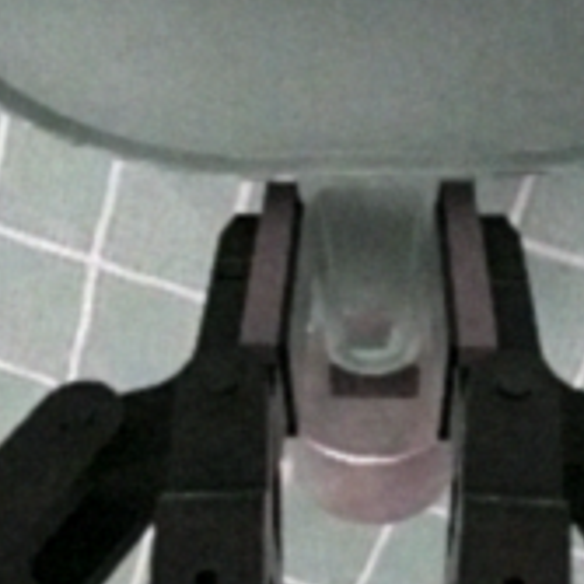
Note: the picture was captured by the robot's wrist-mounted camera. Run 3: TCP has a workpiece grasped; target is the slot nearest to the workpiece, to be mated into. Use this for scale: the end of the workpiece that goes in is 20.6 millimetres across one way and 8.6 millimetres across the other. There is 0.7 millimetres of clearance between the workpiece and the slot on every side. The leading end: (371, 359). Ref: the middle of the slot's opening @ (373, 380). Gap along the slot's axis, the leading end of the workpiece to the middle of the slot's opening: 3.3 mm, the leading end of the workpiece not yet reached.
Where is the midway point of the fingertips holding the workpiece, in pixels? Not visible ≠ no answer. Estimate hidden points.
(370, 250)
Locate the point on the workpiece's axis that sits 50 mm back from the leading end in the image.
(369, 251)
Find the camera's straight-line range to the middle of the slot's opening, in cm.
20.4 cm
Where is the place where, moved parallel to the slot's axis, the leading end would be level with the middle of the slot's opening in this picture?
(372, 368)
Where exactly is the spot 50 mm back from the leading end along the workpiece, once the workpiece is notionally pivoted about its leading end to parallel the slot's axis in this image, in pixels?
(367, 198)
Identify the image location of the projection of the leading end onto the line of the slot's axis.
(373, 371)
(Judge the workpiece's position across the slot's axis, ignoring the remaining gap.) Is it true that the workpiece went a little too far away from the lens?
Yes
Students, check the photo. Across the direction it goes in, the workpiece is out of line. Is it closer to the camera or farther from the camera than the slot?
Farther
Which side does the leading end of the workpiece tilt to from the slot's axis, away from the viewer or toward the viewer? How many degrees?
away, 15°
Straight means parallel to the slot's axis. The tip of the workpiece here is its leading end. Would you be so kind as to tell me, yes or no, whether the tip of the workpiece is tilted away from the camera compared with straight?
Yes
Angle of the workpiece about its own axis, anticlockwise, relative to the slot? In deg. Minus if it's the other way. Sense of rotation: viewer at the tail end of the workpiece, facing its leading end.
+1
